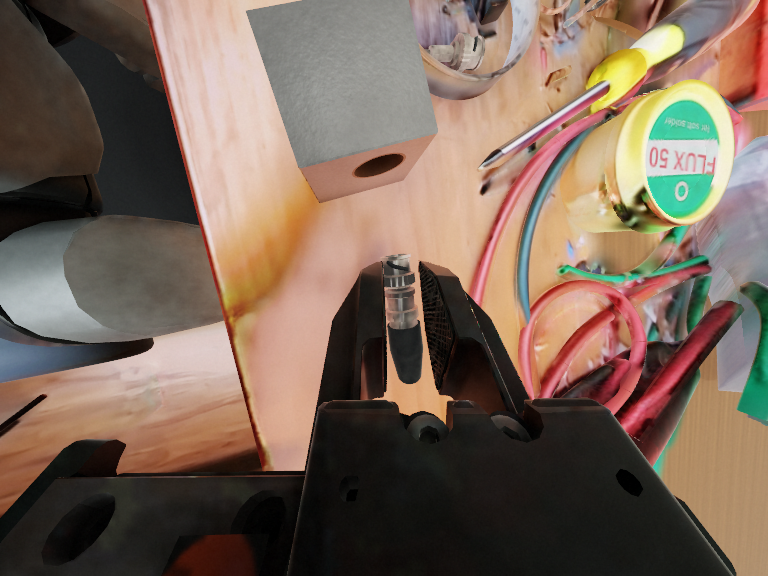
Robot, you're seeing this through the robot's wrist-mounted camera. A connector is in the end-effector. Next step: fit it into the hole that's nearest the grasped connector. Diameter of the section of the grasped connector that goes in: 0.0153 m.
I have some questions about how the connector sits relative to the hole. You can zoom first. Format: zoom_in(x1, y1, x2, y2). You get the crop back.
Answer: zoom_in(240, 50, 550, 360)
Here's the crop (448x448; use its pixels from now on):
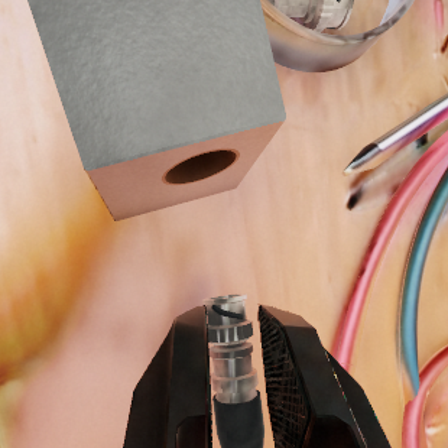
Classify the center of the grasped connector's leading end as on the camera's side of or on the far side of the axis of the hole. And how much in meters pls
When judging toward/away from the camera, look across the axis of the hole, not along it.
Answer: Far side, 0.003 m
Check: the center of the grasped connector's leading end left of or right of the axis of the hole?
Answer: Left
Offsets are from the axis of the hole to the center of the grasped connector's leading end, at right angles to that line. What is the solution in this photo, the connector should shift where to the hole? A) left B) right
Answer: B
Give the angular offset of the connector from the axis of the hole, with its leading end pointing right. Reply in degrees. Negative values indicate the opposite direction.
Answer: 9
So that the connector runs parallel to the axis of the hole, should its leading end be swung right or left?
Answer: Left
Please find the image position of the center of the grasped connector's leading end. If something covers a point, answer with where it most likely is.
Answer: [224, 297]
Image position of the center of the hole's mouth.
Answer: [200, 168]
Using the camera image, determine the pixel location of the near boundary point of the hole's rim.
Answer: [197, 155]
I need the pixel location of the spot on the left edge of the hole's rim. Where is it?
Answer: [165, 180]
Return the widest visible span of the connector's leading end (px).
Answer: 44 px
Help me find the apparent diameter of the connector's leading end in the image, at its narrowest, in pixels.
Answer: 3 px
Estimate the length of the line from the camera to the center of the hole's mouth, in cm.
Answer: 10.2 cm
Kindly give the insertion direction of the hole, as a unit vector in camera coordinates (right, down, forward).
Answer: [-0.28, -0.94, -0.18]
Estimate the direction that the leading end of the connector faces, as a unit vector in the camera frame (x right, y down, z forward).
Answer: [-0.13, -0.97, -0.20]
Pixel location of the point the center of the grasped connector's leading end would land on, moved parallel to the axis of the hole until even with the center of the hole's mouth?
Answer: [190, 175]
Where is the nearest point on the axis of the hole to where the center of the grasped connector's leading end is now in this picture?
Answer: [235, 294]
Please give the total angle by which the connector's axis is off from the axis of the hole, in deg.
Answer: 9°
